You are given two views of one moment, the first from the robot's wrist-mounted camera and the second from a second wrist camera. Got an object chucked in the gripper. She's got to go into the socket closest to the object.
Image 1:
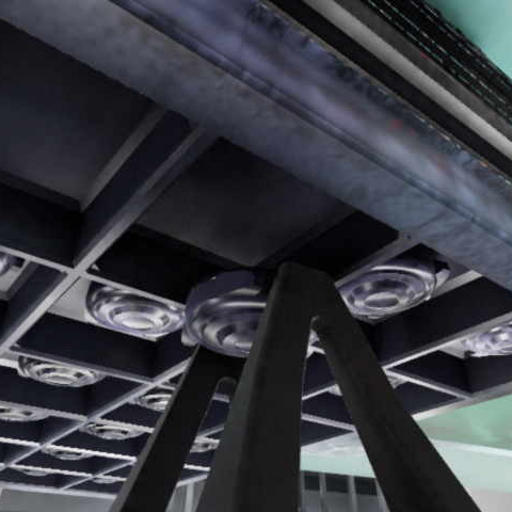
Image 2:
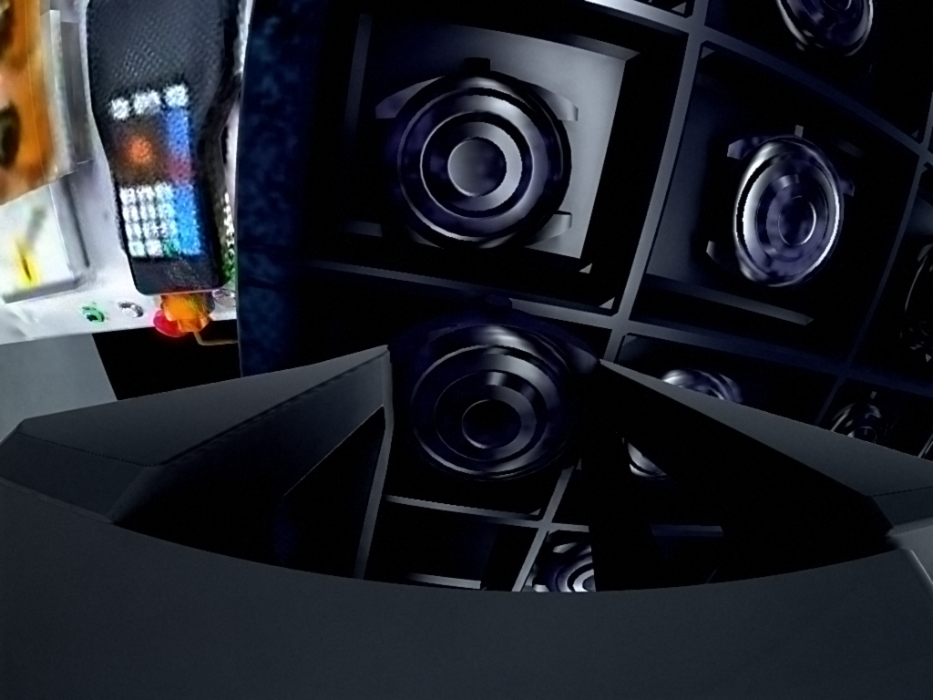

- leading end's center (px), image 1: [256, 299]
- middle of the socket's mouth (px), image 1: [241, 256]
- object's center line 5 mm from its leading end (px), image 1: [256, 316]
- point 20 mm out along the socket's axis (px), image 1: [237, 331]
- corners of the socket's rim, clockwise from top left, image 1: [218, 136], [412, 238], [254, 326], [85, 272]
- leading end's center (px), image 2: [489, 389]
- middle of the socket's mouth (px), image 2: [433, 419]
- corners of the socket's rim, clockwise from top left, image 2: [294, 278], [610, 330], [540, 520], [300, 483]
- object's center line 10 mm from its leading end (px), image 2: [489, 416]
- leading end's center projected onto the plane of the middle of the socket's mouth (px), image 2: [489, 379]
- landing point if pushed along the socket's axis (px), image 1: [256, 286]
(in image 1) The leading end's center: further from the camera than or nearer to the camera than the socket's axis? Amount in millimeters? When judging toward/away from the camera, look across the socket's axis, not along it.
further, 17 mm
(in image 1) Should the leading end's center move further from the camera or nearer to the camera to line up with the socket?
nearer
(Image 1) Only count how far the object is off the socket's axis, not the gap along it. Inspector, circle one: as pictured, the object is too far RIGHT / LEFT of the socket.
Right
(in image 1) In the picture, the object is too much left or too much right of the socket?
Too much right
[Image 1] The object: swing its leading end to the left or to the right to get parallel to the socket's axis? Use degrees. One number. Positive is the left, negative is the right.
0
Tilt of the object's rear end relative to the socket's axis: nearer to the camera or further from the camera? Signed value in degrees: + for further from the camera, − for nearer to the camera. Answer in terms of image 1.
-1
